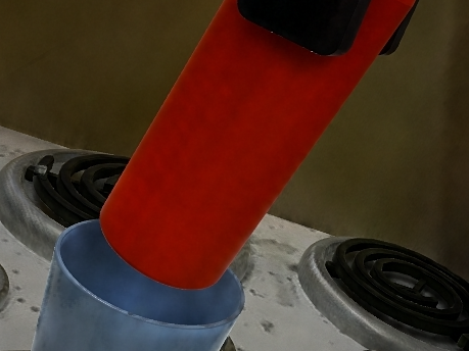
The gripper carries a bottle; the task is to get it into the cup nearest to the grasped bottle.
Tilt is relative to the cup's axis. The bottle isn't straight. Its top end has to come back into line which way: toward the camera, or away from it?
away
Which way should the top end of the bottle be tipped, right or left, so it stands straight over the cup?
It should be tipped left.
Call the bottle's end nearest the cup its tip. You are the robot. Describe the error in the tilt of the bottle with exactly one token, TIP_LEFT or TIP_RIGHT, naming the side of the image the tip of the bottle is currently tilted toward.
TIP_LEFT
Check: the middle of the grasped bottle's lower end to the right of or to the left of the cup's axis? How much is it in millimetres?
left, 1 mm
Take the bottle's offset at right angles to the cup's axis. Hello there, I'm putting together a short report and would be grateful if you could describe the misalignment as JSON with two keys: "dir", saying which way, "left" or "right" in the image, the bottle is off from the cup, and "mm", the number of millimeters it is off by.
{"dir": "left", "mm": 1}
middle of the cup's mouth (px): [154, 269]
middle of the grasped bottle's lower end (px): [160, 245]
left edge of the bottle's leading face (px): [99, 212]
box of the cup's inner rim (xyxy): [60, 222, 241, 324]
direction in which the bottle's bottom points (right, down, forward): [-0.55, 0.76, 0.35]
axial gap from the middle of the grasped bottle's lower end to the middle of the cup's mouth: 7 mm
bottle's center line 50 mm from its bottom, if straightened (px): [231, 56]
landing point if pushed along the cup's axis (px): [151, 269]
